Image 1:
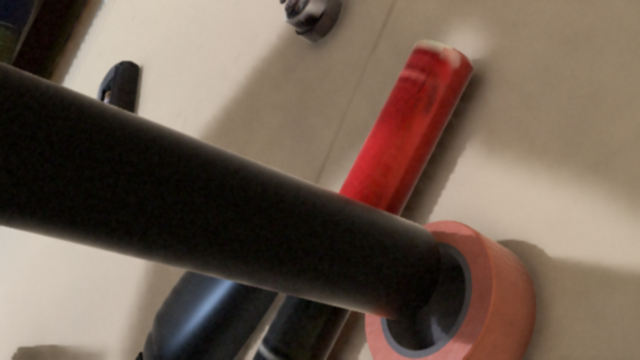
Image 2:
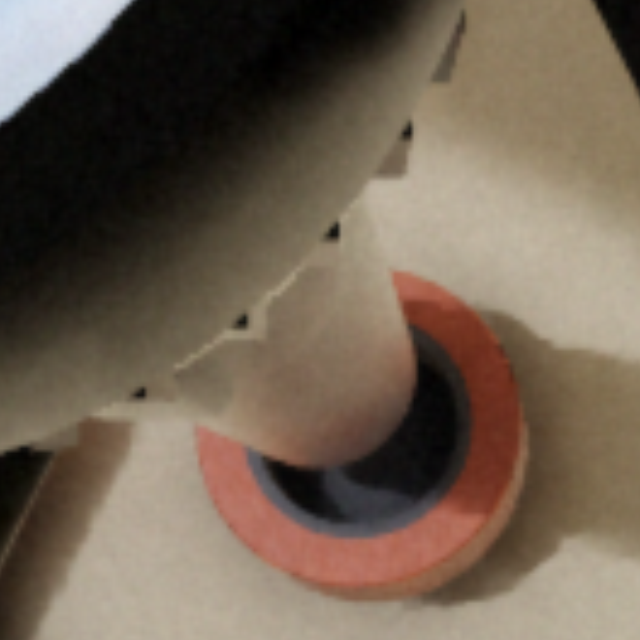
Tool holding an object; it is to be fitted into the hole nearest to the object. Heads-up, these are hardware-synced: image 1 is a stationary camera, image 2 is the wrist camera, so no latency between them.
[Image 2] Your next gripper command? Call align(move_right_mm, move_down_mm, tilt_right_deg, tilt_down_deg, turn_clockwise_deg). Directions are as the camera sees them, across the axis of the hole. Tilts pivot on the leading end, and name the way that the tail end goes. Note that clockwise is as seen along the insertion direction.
align(4.8, 6.9, -4, -8, 0)
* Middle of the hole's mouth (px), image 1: (423, 298)
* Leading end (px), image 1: (402, 270)
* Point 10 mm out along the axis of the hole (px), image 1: (398, 286)
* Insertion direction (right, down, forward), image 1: [0.75, 0.41, 0.52]
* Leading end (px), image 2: (318, 370)
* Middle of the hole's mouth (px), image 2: (356, 424)
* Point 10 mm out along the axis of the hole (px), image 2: (347, 409)
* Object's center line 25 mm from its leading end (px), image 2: (303, 354)
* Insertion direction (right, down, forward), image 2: [0.18, 0.28, 0.94]
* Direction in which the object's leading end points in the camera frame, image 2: [0.11, 0.14, 0.98]
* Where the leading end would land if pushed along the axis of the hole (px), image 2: (322, 378)
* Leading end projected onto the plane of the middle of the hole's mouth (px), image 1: (414, 276)
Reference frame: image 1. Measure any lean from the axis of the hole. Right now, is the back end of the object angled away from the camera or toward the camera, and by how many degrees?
Toward the camera, 6.7 degrees
